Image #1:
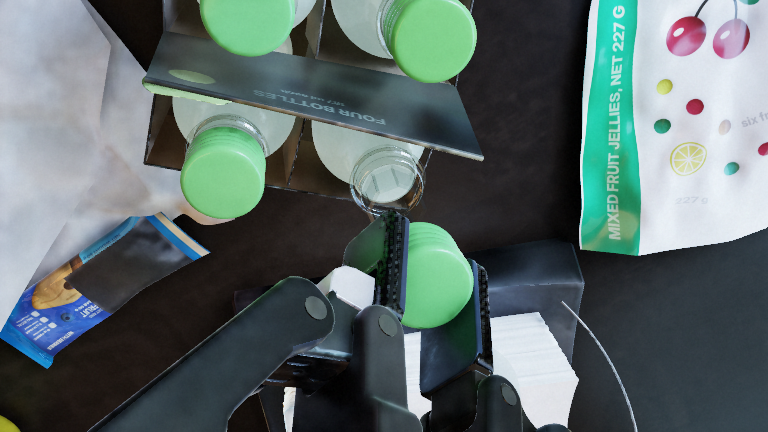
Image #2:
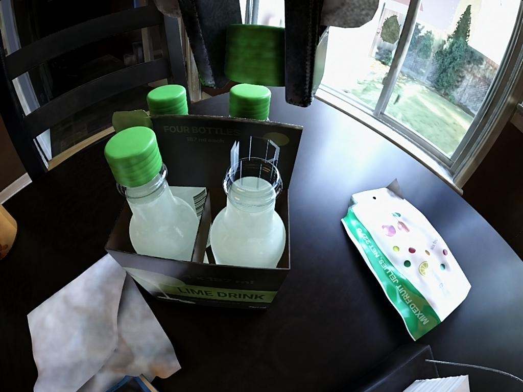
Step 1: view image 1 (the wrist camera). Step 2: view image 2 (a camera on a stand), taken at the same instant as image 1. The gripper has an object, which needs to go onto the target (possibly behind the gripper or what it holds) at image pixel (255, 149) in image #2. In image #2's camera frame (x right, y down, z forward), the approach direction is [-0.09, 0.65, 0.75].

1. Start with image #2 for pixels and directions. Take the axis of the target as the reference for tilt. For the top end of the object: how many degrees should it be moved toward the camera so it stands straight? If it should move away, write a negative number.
+7°
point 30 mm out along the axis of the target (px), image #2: (262, 79)
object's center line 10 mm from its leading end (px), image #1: (422, 276)
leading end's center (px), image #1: (414, 260)
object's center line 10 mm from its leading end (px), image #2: (265, 49)
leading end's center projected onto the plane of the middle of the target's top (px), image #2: (255, 148)
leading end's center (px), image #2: (262, 77)
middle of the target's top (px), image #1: (397, 210)
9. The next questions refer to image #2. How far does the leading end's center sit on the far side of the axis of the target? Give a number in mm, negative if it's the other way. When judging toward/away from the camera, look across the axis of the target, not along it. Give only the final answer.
0.4
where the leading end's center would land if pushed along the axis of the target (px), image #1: (397, 209)
